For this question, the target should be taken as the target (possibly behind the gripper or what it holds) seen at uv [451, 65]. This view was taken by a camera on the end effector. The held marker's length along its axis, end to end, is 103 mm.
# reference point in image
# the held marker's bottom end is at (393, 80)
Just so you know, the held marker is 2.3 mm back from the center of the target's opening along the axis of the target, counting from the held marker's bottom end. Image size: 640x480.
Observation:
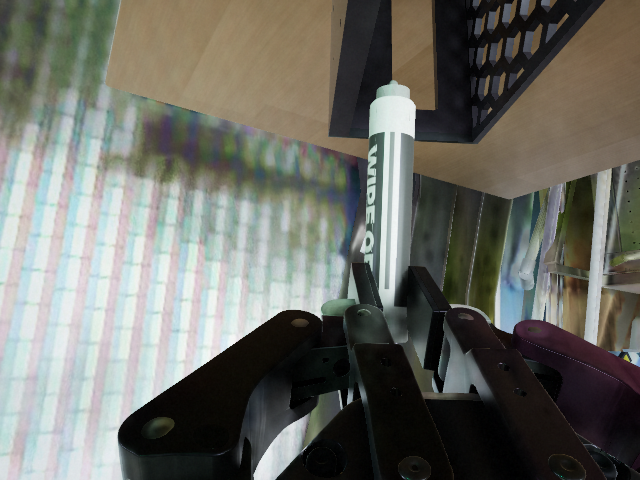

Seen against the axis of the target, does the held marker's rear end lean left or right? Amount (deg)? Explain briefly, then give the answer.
Leading end at (393, 80)
50 mm back along its center line: (388, 205)
If it were straight, that would be at (394, 200)
The difference has a component of 7.2 px left
At about 2.66 px/mm, that's 7.2 / 2.66 = 2.7 mm
Its rear end leans asin(2.7 / 50) = 3° that way, so its leading end points right
So: left, 3°
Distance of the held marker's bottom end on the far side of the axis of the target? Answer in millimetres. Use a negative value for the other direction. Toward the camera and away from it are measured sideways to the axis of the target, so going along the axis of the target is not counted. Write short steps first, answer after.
Leading end at (393, 80), target at (451, 65)
Gap along the axis ≈ 2.3 mm
Pushed straight in, it lands at (393, 75)
Its miss has a component of 3.7 px away from the camera
Scale that way ≈ 1.52 px/mm
Offset = 3.7 / 1.52 = 2.4 mm
So: 2.4
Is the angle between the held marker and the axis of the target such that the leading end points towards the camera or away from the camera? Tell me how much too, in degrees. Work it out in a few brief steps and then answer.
If it were straight, the held marker would be seen about 57° from end-on
It's seen about 66° from end-on
Its rear end leans 66 - 57 = 9° away from the camera, so its leading end points towards the camera
So: towards, 9°
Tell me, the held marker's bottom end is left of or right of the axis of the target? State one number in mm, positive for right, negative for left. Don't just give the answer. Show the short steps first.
Leading end at (393, 80), target at (451, 65)
Gap along the axis ≈ 2.3 mm
Pushed straight in, it lands at (393, 75)
Its miss has a component of 58.3 px left
Scale that way ≈ 2.65 px/mm
Offset = 58.3 / 2.65 = 22.0 mm
So: -22.0
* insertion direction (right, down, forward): [0.03, -0.97, 0.23]
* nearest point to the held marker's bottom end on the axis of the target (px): (451, 70)
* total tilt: 9°
